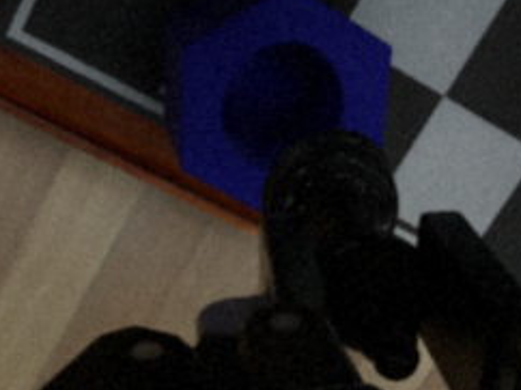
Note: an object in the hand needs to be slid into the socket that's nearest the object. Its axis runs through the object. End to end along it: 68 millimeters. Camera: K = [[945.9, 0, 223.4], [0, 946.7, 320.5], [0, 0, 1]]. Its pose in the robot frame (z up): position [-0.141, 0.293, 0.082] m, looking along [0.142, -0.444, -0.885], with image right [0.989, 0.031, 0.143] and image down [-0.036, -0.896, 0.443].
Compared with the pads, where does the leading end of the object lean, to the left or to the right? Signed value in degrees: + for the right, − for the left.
1
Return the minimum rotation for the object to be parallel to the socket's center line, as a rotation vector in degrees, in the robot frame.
[-2, 5, 0]
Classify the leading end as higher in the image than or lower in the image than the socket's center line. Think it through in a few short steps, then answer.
Leading end at (330, 197), socket at (285, 109)
Gap along the axis ≈ 45.3 mm
Pushed straight in, it lands at (287, 139)
Its miss has a component of 29.3 px toward the bottom of the picture
Scale that way ≈ 3.91 px/mm
Offset = 29.3 / 3.91 = 7.5 mm
Answer: lower
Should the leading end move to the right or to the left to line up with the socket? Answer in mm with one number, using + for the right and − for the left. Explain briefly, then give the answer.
Leading end at (330, 197), socket at (285, 109)
Gap along the axis ≈ 45.3 mm
Pushed straight in, it lands at (287, 139)
Its miss has a component of 2.5 px to the right
Scale that way ≈ 3.88 px/mm
Offset = 2.5 / 3.88 = 0.6 mm
Answer: -0.6
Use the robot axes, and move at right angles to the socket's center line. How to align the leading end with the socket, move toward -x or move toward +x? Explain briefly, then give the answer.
Move to the right ≈ -0.7 mm, along [1.00, 0.03, 0.00]
Move toward the bottom of the picture ≈ -7.5 mm, along [0.03, -1.00, 0.00]
x: -0.7 × 1.0 + -7.5 × 0.03 = -0.9 mm
Answer: -x
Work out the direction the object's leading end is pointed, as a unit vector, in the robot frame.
[0.09, 0.04, -0.99]
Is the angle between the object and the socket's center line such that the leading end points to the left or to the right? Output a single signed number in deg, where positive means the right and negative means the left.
5
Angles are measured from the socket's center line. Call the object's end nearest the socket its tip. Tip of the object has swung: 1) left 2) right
2
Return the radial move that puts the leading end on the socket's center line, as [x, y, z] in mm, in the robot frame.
[-0.9, 7.5, 0.0]
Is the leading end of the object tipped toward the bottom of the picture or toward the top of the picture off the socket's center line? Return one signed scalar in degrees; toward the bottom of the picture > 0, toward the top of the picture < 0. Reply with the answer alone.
-2
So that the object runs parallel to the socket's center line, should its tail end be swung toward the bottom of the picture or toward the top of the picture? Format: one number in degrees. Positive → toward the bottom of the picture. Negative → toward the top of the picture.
-2
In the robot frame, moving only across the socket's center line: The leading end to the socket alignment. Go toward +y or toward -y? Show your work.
Move to the right ≈ -0.7 mm, along [1.00, 0.03, 0.00]
Move toward the bottom of the picture ≈ -7.5 mm, along [0.03, -1.00, 0.00]
y: -0.7 × 0.03 + -7.5 × -1.0 = 7.5 mm
Answer: +y
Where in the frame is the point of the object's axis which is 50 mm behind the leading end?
(374, 307)
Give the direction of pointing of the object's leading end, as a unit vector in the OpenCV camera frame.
[-0.05, -0.48, 0.88]
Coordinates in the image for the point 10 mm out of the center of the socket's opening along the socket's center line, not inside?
(294, 120)
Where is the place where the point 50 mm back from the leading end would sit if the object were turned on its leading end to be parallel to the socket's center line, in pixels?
(404, 296)
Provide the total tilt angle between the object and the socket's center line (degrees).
6 degrees
